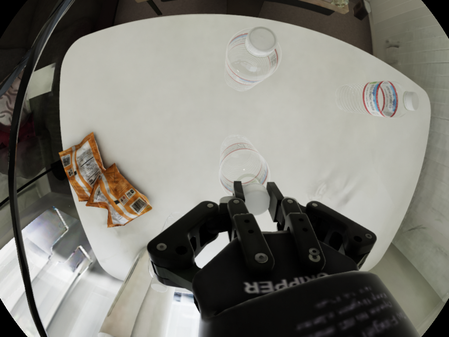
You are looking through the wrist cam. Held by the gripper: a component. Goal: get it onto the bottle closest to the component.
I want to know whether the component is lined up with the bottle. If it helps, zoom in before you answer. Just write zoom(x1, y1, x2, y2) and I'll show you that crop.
zoom(200, 150, 300, 250)
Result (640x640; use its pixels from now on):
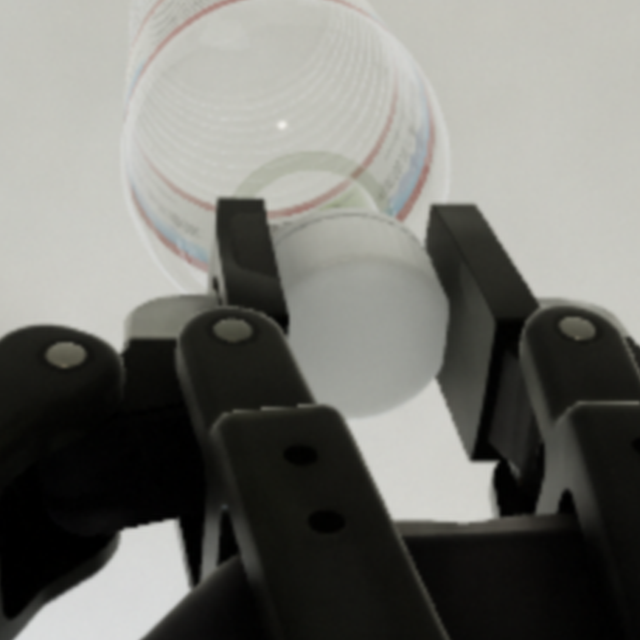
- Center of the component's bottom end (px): (340, 292)
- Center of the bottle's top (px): (309, 237)
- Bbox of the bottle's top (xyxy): [220, 155, 395, 316]
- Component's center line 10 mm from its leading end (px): (351, 325)
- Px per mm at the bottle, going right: 6.0
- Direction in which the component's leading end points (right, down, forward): [-0.01, -0.33, 0.95]
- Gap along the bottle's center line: 21.5 mm
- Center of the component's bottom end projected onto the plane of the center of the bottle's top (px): (319, 232)
